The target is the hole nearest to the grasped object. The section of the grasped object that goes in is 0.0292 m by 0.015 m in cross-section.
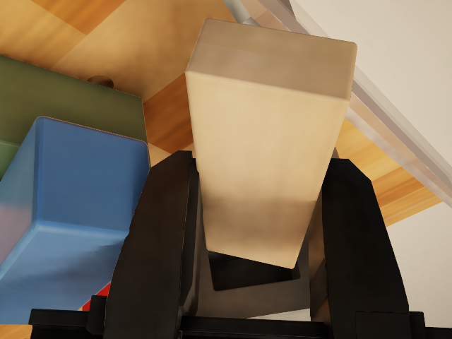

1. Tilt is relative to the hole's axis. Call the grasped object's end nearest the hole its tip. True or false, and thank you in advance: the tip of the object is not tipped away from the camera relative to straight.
False

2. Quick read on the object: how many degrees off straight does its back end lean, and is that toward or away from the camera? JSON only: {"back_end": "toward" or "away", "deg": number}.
{"back_end": "toward", "deg": 2}

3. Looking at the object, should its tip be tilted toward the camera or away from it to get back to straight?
toward

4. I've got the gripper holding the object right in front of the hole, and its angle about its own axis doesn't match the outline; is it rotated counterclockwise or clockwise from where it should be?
It's rotated 23° clockwise from where it should be.

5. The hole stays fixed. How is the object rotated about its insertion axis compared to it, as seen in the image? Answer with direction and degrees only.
clockwise 23 degrees

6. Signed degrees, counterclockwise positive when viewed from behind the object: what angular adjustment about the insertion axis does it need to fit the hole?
+23

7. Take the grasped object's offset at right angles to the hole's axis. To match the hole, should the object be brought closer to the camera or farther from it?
Closer

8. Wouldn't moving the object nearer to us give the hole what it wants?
Yes

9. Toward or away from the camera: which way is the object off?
Away from the camera

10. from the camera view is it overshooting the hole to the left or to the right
to the left

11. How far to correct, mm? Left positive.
-1 mm

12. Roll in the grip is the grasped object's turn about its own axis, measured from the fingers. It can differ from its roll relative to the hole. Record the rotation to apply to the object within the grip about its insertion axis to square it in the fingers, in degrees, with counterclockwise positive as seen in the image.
+11°

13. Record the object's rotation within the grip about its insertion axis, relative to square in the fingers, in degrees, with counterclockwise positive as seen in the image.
-11°

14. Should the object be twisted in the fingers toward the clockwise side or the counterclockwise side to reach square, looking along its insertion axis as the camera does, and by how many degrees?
the counterclockwise side, 11 degrees
